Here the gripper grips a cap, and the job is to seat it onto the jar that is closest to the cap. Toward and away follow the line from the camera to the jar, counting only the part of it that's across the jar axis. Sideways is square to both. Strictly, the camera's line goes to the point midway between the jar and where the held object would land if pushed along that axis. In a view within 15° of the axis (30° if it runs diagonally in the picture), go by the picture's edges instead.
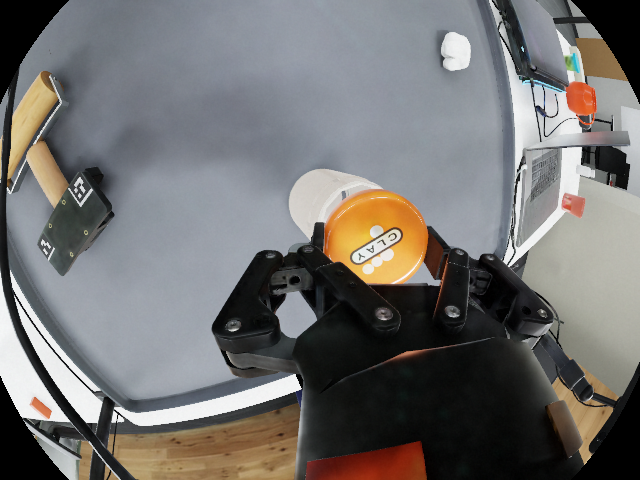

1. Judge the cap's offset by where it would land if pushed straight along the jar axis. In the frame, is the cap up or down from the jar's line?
It's down from the line in the frame.

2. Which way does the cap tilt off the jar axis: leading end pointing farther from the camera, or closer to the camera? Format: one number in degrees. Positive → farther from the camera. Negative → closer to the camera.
19

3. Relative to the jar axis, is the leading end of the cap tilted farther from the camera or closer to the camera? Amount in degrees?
Farther, 19°

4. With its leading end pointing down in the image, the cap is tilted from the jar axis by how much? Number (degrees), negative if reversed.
-11

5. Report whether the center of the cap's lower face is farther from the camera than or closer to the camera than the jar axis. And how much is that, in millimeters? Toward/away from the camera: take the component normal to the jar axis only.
Farther, 4 mm

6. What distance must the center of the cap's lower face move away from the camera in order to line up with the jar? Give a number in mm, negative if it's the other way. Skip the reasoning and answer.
-4

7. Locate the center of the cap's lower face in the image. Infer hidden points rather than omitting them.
(374, 240)

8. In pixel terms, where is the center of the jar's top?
(359, 225)

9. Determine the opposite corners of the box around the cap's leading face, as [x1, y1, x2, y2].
[322, 188, 422, 284]

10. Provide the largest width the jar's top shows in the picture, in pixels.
85 px

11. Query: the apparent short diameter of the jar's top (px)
70 px

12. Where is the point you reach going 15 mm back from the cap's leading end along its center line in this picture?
(378, 248)

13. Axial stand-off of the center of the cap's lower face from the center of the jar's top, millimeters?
19 mm

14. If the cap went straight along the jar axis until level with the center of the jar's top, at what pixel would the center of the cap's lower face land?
(361, 231)
